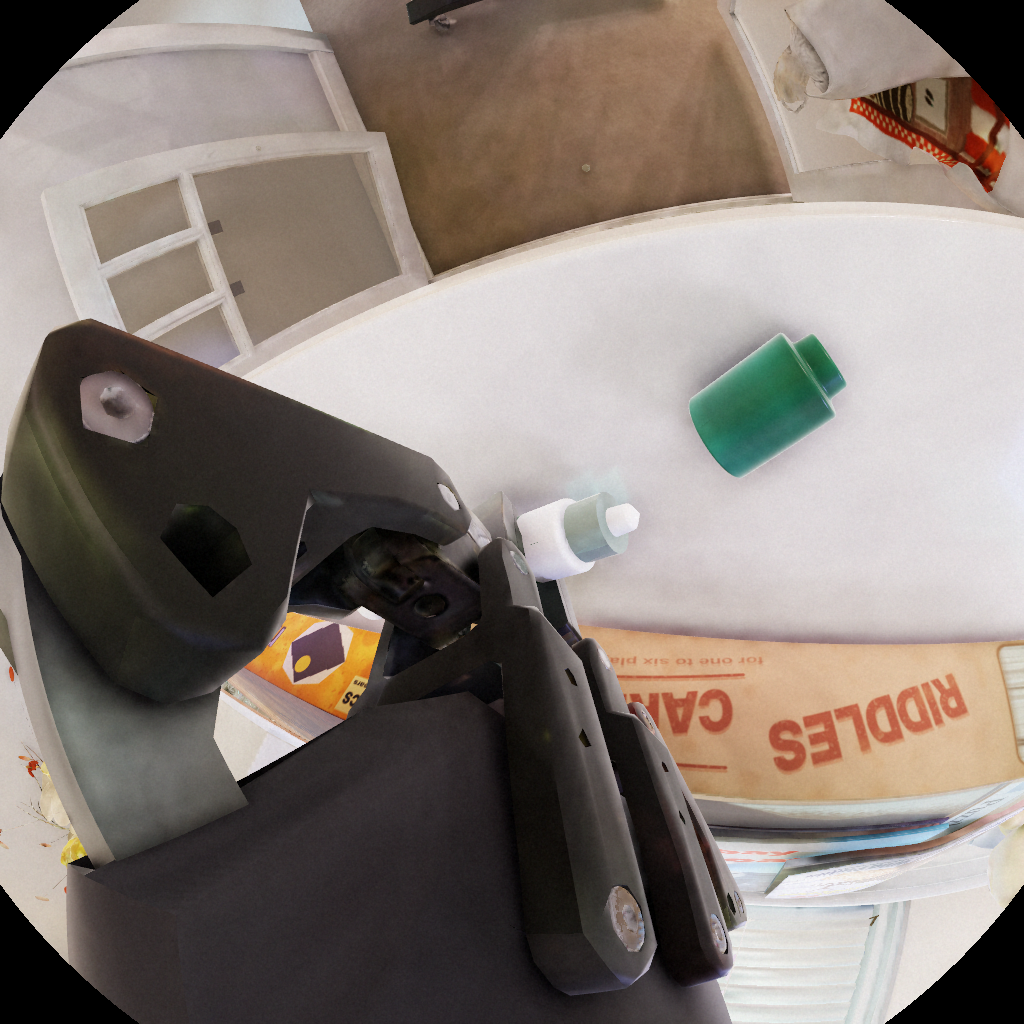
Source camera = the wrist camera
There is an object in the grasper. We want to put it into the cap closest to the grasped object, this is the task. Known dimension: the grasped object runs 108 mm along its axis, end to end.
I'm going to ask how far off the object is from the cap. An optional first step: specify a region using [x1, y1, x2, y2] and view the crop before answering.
[480, 320, 840, 680]
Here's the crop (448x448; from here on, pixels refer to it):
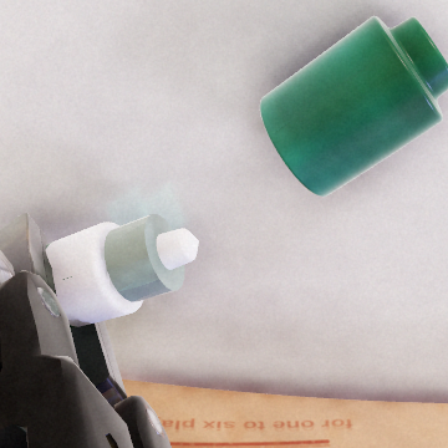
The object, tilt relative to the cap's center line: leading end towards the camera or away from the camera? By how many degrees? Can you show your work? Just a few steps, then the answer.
Leading end at [198, 240]
30 mm back along its center line: [65, 284]
If it were straight, that would be at [92, 303]
The difference has a component of 16.5 px towards the camera
At about 3.44 px/mm, that's 16.5 / 3.44 = 4.8 mm
Its tail end leans asin(4.8 / 30) = 9° that way, so its leading end points away from the camera
=> 9 degrees away
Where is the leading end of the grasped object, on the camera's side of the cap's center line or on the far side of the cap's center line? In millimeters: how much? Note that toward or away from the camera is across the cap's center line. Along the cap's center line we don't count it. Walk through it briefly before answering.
Leading end at [198, 240], cap at [294, 146]
Gap along the axis ≈ 22.9 mm
Pushed straight in, it lands at [305, 175]
Its miss has a component of 6.5 px towards the camera
Scale that way ≈ 1.91 px/mm
Offset = 6.5 / 1.91 = 3.4 mm
=> 3.4 mm to the camera's side
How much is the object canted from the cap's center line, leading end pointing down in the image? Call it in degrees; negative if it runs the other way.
+12
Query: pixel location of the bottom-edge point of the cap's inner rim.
[323, 192]
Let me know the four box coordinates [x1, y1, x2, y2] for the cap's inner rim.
[261, 101, 325, 193]
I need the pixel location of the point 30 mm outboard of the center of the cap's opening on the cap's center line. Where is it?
[166, 231]
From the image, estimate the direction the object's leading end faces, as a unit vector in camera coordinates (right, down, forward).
[0.74, -0.29, -0.60]
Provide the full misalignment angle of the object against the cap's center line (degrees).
15
